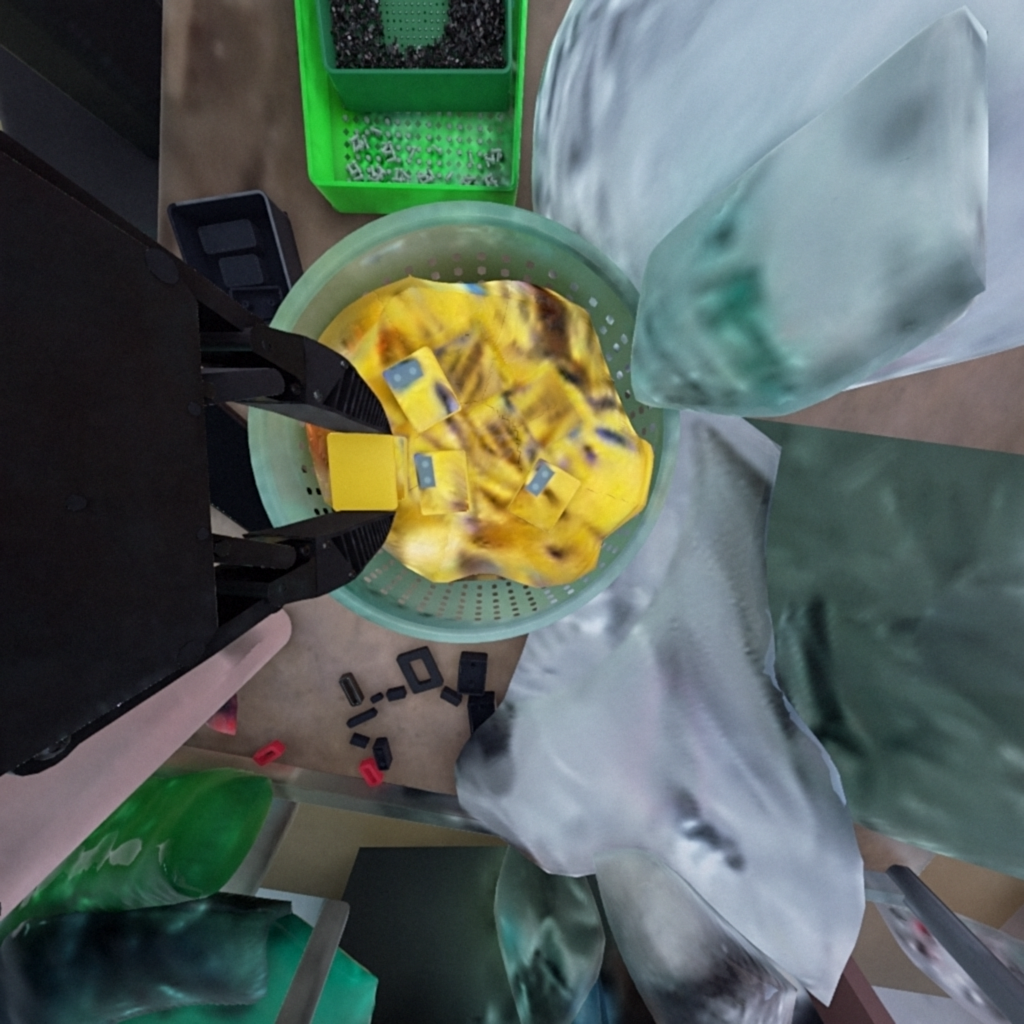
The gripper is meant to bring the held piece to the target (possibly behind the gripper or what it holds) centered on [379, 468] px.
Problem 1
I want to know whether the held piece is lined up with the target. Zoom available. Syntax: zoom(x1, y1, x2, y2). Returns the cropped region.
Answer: zoom(320, 400, 450, 530)
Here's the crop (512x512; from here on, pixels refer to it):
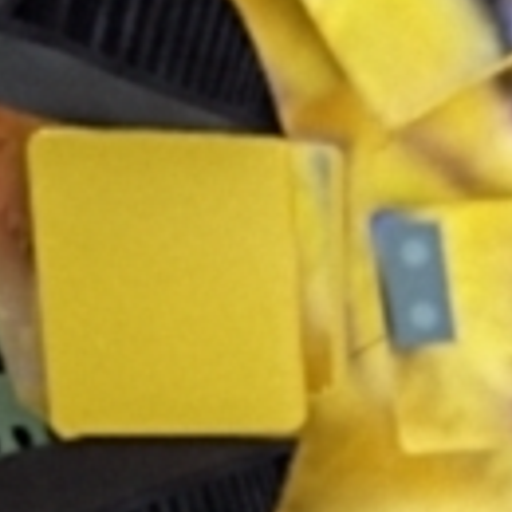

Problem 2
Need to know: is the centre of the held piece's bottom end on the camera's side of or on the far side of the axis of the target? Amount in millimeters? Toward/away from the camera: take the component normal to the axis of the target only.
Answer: 3.7 mm to the camera's side

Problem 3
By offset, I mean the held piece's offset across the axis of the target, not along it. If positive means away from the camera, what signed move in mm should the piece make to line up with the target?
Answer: +3.7 mm

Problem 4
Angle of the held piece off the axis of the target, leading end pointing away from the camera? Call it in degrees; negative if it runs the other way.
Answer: +8.7

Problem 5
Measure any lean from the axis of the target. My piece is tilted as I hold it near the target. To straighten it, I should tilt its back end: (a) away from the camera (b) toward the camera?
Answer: a

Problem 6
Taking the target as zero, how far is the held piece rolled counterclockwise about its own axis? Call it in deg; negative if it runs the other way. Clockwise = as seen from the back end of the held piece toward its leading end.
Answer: +4.0

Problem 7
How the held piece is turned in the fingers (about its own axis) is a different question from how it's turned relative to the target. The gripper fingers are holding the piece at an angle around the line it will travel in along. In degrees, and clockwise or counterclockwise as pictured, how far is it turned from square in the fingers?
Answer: 1.7 degrees, counterclockwise

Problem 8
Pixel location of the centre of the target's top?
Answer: (232, 268)

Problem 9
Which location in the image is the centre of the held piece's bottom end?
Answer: (180, 284)

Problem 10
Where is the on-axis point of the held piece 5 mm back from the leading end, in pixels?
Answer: (169, 285)

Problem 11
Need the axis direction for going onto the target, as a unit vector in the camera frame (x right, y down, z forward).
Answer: [-0.02, -0.25, 0.97]

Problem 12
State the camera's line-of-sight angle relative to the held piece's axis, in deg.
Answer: 15.8

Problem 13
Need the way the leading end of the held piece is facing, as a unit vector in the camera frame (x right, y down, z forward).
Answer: [-0.14, -0.14, 0.98]

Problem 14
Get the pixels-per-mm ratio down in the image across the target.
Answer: 6.5

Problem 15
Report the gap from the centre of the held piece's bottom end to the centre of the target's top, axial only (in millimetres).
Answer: 28.3

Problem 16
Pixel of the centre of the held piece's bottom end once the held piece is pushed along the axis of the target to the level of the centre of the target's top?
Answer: (254, 261)

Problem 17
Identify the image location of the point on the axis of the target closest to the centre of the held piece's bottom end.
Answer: (155, 292)

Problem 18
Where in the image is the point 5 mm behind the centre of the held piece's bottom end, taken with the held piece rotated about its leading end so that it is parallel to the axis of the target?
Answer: (164, 289)

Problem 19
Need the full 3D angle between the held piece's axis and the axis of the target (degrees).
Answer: 9.6
